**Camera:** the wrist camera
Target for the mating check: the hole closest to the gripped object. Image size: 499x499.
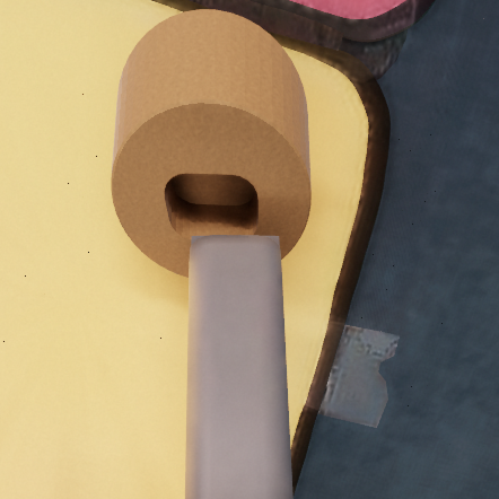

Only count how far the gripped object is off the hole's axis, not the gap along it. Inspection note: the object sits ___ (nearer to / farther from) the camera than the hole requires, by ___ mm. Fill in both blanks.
Farther from, 0.8 mm
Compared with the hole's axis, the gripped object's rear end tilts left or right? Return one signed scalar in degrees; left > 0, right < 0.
-1
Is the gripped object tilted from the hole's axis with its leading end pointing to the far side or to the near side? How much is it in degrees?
Far side, 3°
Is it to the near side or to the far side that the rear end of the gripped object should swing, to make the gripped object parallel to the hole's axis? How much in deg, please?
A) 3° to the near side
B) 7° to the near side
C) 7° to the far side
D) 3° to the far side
D
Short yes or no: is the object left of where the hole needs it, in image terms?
No
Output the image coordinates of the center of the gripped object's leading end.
(235, 235)
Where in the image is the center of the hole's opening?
(212, 210)
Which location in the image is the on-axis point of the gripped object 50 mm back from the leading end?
(237, 338)
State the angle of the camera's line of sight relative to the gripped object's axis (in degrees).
42°
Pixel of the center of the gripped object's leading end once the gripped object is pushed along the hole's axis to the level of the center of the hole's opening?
(235, 213)
